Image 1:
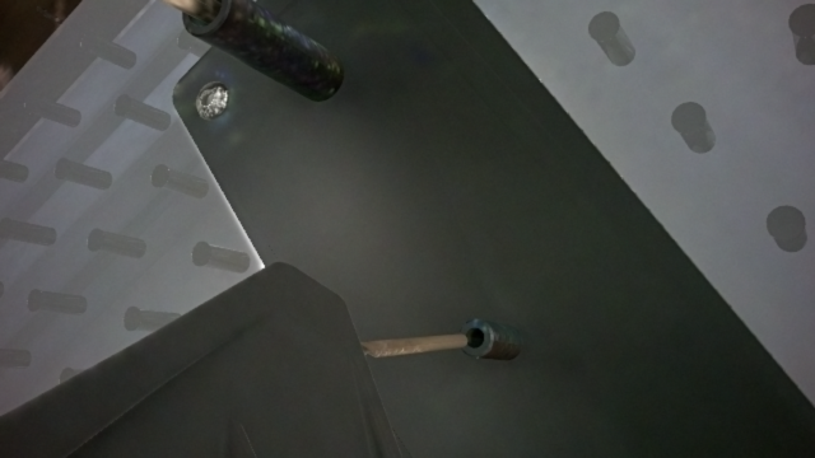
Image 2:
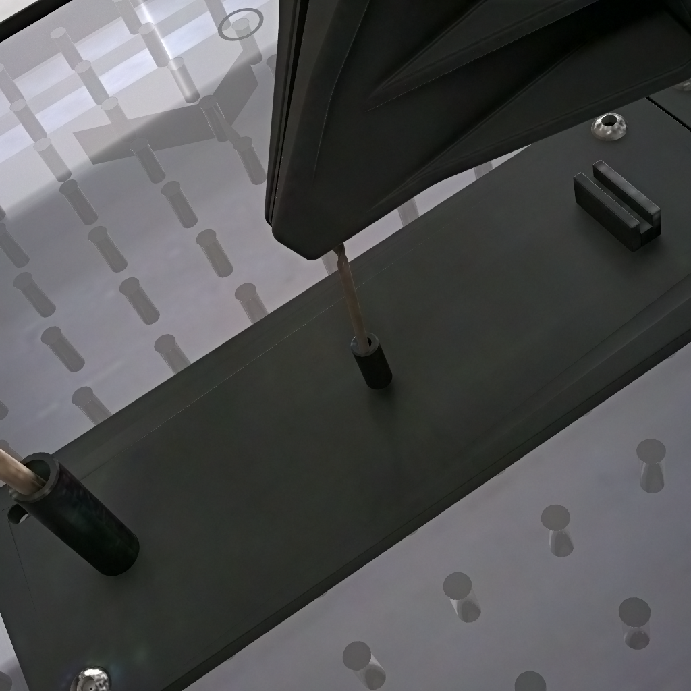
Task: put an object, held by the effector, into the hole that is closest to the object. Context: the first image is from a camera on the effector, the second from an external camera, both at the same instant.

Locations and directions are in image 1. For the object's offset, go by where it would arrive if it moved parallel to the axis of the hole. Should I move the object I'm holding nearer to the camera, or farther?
I should move it nearer.
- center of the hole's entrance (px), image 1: (474, 337)
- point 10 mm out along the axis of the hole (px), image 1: (450, 334)
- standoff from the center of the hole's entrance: 0.8 mm
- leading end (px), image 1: (461, 340)
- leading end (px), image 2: (364, 349)
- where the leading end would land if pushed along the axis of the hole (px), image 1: (463, 340)
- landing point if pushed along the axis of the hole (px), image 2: (365, 350)
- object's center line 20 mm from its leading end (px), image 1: (407, 346)

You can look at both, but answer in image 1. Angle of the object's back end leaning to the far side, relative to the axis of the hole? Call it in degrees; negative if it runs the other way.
-1
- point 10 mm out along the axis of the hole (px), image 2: (353, 317)
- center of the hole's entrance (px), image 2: (364, 343)
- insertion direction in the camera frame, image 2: [0.25, 0.55, 0.80]
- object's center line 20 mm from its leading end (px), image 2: (350, 294)

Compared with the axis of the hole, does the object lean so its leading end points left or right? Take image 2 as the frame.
left
